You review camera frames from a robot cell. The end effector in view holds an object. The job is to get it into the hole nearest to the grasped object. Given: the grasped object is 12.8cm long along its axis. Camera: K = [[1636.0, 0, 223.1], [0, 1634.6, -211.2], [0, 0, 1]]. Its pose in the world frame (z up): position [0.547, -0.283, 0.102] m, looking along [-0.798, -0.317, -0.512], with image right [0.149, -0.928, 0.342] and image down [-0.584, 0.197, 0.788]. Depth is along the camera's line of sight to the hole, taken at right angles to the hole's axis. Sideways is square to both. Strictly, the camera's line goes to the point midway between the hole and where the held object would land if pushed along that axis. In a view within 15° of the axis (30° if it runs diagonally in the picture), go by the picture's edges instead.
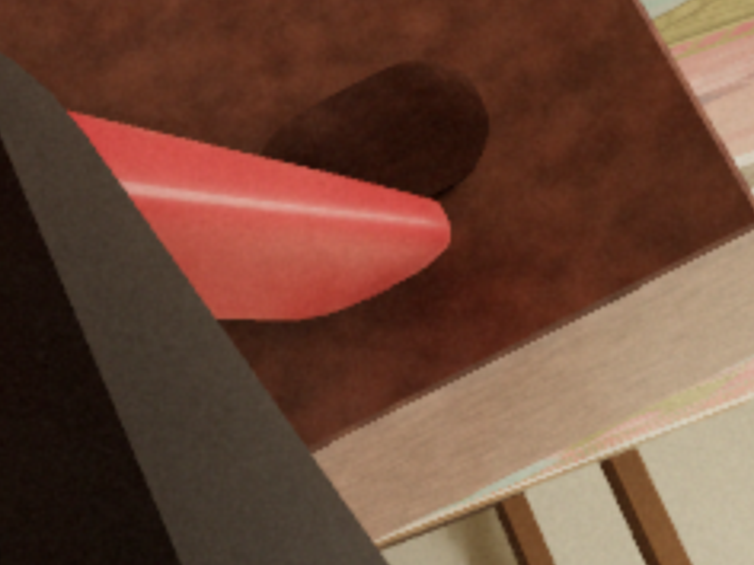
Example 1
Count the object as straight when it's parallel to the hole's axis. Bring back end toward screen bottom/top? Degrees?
Toward screen top, 6°

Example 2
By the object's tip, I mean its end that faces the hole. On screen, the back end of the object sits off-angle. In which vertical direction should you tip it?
Up

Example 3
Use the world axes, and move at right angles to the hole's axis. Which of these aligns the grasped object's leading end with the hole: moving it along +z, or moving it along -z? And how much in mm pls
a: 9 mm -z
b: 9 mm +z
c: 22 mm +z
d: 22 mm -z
a

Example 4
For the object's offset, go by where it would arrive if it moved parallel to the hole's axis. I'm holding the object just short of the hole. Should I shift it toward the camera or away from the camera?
I should shift it away from the camera.

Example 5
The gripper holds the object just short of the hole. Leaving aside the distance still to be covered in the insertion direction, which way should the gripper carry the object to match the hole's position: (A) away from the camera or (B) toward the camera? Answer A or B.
A

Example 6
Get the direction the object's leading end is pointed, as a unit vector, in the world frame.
[-0.79, -0.61, -0.06]

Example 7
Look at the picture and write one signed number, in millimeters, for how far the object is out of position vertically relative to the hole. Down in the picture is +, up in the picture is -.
+7 mm

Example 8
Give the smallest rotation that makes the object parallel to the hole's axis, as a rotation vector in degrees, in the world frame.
[-2, 3, -5]

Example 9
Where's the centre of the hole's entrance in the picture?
[369, 153]

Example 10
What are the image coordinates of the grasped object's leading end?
[387, 263]

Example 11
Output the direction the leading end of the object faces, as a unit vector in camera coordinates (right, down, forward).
[0.42, 0.30, 0.86]

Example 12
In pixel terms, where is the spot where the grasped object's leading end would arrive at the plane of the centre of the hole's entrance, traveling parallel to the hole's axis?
[403, 271]

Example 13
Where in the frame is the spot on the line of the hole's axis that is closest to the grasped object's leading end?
[353, 142]

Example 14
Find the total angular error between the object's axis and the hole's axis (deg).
6
